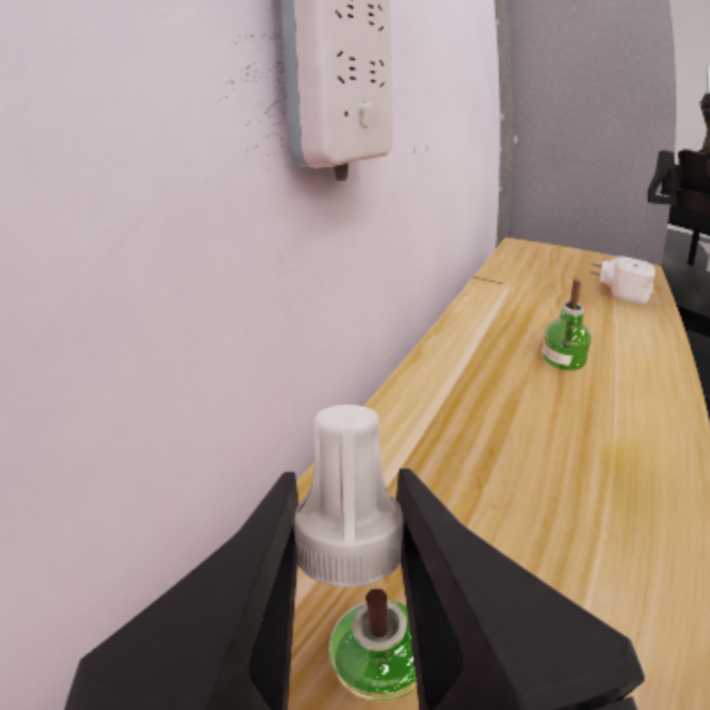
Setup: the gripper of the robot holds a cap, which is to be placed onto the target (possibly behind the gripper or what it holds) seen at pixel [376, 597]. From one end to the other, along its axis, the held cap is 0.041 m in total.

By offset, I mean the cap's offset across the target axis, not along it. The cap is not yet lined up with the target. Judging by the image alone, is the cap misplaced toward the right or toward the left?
Toward the left
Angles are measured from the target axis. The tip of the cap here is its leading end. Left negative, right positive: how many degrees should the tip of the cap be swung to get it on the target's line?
6°
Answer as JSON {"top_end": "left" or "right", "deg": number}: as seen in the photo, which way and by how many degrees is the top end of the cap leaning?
{"top_end": "right", "deg": 6}
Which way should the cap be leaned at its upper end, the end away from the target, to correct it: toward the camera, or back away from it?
Toward the camera
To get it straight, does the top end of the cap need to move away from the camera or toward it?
Toward
